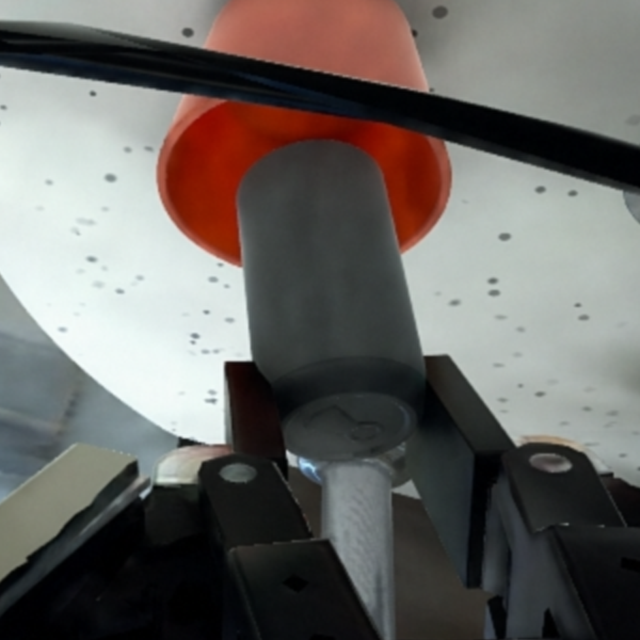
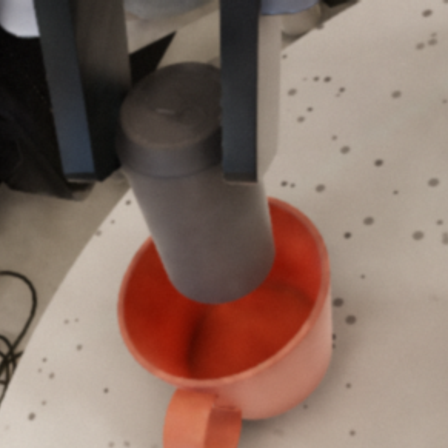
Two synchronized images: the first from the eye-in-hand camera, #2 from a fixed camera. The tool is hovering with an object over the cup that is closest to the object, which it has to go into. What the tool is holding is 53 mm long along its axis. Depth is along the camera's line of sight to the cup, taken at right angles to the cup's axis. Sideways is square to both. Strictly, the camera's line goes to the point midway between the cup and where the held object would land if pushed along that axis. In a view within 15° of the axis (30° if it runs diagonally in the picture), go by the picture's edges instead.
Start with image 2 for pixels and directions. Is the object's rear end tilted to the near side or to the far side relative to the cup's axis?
near side

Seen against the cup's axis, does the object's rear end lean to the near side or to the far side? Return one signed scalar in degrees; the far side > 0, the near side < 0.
-4

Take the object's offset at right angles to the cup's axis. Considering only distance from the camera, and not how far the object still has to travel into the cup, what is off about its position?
It is too far from the camera

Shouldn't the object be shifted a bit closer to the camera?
Yes

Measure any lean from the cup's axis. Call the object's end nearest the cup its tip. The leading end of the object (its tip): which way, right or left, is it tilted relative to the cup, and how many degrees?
Left, 8°

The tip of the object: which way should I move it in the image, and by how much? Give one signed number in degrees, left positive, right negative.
-8°

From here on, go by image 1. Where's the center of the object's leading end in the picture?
(308, 186)

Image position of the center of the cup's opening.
(300, 190)

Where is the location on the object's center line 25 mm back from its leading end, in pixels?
(324, 289)

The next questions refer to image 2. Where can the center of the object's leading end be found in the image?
(220, 260)

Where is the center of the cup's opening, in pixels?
(216, 284)

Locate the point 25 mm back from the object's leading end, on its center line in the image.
(203, 198)

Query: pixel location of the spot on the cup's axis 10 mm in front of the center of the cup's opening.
(203, 263)

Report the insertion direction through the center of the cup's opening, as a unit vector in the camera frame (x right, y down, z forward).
[0.40, 0.41, 0.82]

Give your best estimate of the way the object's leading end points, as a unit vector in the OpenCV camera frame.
[0.26, 0.42, 0.87]

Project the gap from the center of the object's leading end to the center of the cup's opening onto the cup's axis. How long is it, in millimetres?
3 mm

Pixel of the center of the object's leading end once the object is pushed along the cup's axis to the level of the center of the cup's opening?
(224, 267)

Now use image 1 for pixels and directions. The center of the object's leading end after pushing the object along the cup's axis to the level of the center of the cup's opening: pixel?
(309, 173)
